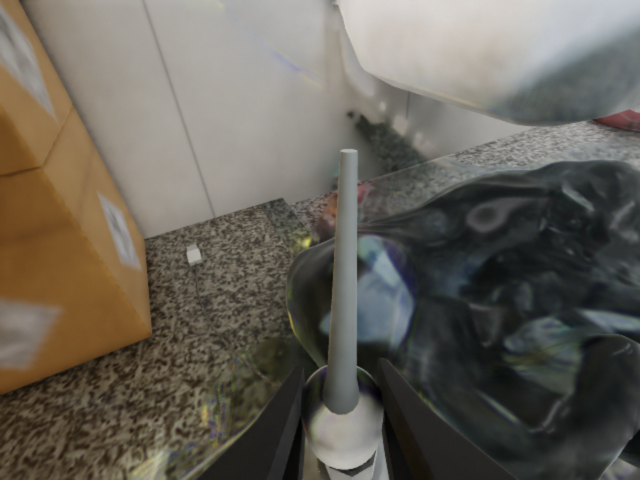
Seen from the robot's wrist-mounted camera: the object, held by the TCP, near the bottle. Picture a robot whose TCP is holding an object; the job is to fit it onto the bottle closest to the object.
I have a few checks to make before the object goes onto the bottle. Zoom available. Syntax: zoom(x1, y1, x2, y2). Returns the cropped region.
zoom(220, 220, 480, 480)
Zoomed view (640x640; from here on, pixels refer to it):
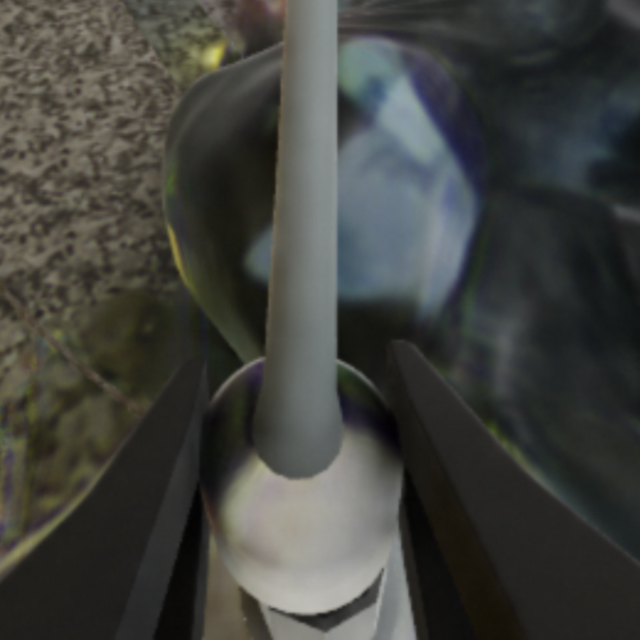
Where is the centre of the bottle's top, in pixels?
[317, 546]
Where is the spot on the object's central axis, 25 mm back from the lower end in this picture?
[297, 424]
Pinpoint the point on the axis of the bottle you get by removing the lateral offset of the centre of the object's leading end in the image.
[316, 524]
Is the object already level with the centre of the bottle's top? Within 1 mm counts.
No
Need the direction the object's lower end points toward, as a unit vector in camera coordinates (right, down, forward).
[0.07, 0.74, 0.66]
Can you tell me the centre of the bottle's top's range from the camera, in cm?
13.1 cm
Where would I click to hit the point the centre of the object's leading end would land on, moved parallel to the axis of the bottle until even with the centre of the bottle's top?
[303, 526]
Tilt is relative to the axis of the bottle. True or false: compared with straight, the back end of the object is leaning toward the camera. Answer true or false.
true
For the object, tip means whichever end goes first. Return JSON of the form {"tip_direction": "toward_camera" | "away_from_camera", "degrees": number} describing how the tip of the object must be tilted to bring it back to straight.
{"tip_direction": "toward_camera", "degrees": 3}
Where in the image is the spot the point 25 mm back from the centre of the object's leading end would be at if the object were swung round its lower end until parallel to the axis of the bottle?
[297, 413]
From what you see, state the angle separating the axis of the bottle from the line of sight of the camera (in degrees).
19
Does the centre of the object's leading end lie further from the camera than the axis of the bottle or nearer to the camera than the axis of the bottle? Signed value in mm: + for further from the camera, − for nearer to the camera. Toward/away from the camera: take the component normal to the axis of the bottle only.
2.5
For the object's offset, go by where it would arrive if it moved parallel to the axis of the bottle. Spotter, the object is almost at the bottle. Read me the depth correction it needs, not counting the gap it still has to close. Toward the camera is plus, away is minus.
+2.5 mm
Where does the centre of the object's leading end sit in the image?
[302, 504]
